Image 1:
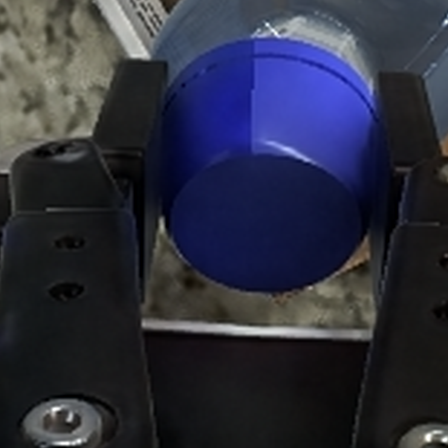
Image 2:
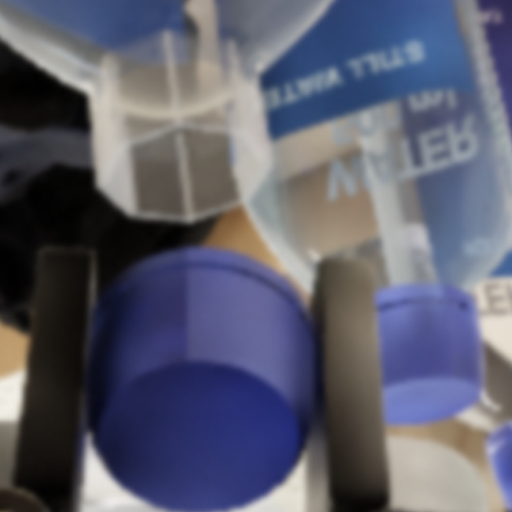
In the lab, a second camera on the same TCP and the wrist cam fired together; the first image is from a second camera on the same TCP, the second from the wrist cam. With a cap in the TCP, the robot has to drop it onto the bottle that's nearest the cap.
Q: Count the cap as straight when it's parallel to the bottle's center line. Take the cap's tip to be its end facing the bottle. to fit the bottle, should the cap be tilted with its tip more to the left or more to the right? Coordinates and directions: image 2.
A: left
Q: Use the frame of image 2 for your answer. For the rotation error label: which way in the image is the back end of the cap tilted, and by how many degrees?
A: Left, 4.6°
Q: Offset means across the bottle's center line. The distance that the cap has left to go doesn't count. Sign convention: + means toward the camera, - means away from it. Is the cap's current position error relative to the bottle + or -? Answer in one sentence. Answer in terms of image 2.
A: The error is -.
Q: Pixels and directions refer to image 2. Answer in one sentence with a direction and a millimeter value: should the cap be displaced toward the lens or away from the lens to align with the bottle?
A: It should be displaced 2.7 mm toward the lens.
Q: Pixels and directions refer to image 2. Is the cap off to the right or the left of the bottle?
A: It's off to the left.
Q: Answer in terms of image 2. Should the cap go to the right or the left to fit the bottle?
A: It should go to the right.
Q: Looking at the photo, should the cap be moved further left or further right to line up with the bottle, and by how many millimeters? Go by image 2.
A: Further right, 0.9 mm
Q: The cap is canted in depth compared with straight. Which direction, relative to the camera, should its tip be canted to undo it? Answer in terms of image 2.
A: Toward the camera
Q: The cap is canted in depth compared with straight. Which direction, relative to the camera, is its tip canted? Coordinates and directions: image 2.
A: Away from the camera
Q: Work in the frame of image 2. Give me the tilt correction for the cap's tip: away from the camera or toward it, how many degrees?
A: Toward the camera, 27.8°
